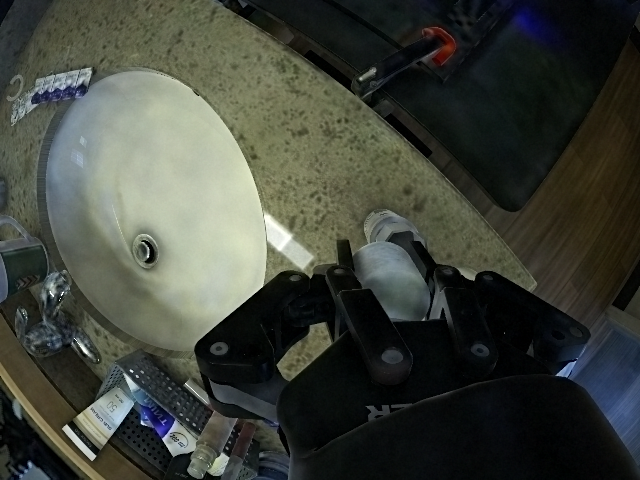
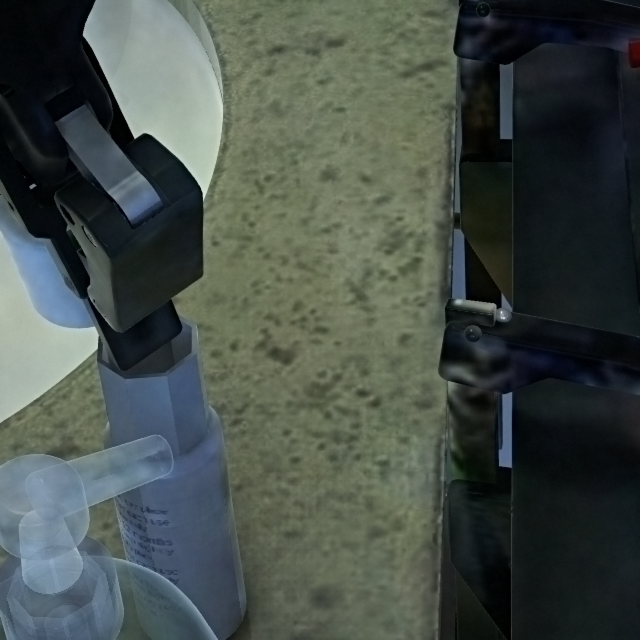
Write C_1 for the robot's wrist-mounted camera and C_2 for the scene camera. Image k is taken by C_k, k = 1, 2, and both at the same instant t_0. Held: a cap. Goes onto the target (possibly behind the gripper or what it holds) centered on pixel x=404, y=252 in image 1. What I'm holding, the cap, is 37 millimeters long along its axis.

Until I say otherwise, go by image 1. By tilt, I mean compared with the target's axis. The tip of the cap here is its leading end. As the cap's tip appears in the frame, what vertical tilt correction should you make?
Tip tilted down
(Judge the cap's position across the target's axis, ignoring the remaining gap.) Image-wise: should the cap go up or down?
Up
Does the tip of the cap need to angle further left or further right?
Further right
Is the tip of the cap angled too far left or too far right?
Too far left
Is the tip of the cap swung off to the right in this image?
No.
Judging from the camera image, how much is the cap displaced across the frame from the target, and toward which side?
16.2 mm toward the left
